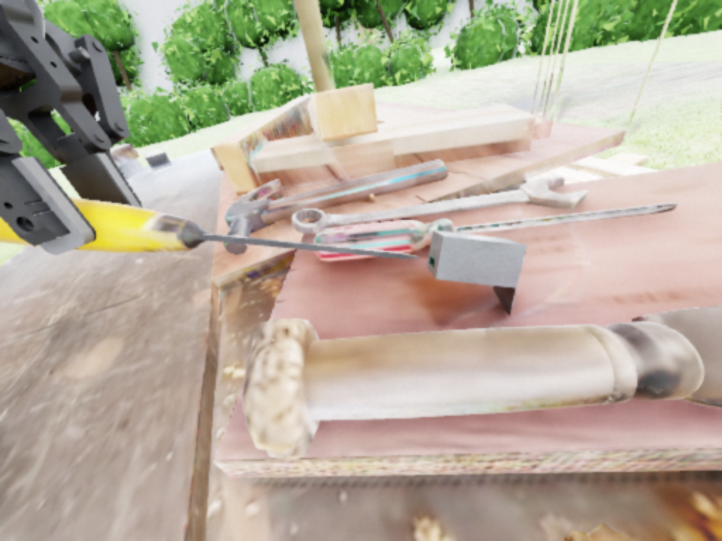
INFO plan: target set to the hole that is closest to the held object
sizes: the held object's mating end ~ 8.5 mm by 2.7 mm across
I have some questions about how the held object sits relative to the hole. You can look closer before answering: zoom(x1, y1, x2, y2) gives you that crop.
zoom(330, 180, 480, 330)
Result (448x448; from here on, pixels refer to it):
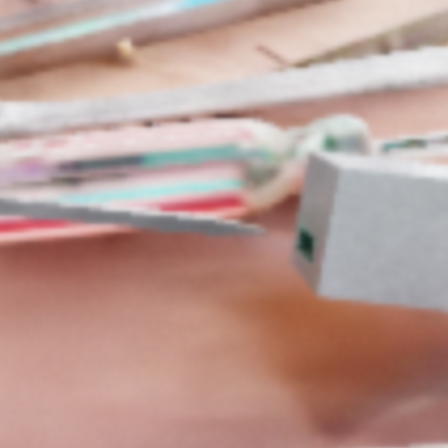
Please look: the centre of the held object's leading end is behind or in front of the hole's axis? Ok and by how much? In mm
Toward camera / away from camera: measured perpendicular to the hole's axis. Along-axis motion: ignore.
Unclear from this view: somewhere between 9 mm in front and 3 mm behind. I'd look again from closer, or from another side.
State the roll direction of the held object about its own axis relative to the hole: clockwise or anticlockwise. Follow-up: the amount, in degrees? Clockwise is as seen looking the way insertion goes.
Hard to tell from this view: probably between 17° clockwise and 22° anticlockwise. I'd look again from closer, or from another side.
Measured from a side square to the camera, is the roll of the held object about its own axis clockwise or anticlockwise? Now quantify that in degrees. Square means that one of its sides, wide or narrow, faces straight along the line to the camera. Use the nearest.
Can't tell exactly from this view: somewhere between 24° clockwise and 15° anticlockwise. A closer look or another angle would help.
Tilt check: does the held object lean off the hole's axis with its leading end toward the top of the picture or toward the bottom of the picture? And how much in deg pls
1° up
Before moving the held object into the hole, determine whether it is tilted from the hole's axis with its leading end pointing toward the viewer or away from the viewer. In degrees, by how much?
0°
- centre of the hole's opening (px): (305, 243)
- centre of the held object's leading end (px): (262, 230)
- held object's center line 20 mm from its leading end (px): (144, 219)
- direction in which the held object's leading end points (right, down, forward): [1.00, 0.10, 0.00]
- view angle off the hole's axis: 75°
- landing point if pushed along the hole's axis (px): (307, 235)
